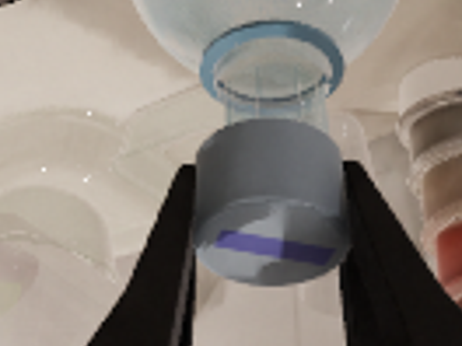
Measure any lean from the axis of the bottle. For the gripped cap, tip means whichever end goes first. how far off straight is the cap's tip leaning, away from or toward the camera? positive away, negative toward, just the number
+7.7°
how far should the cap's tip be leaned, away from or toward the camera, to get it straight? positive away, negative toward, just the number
-7.7°
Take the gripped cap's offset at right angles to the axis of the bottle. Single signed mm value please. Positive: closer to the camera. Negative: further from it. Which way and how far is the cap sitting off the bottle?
5.6
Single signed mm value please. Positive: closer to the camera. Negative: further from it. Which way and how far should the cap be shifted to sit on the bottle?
-5.6
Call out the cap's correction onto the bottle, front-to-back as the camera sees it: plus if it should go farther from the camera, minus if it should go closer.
+5.6 mm
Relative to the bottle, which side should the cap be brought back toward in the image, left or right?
Right
